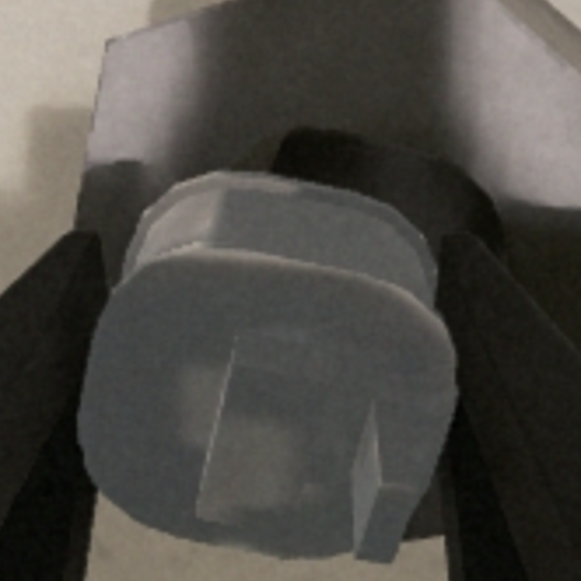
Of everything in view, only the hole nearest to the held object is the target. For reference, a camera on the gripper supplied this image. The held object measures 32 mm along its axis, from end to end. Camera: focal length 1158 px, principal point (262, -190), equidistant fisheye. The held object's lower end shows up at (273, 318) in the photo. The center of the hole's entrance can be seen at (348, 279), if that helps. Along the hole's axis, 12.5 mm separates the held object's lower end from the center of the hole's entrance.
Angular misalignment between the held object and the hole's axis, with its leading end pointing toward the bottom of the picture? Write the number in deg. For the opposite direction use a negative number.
-8

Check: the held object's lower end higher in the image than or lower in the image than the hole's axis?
lower

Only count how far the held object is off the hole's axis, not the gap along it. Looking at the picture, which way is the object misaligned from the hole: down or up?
Down

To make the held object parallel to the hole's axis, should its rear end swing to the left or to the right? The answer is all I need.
left

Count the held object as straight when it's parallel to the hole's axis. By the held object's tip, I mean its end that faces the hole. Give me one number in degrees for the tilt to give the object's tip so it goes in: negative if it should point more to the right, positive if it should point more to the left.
-16°

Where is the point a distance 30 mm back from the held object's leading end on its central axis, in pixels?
(258, 486)

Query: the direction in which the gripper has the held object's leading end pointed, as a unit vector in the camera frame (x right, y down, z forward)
[0.05, -0.03, 1.00]

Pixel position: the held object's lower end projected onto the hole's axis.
(317, 314)

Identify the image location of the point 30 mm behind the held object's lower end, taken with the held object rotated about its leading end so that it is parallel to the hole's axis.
(153, 433)

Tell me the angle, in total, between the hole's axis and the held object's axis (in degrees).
18°
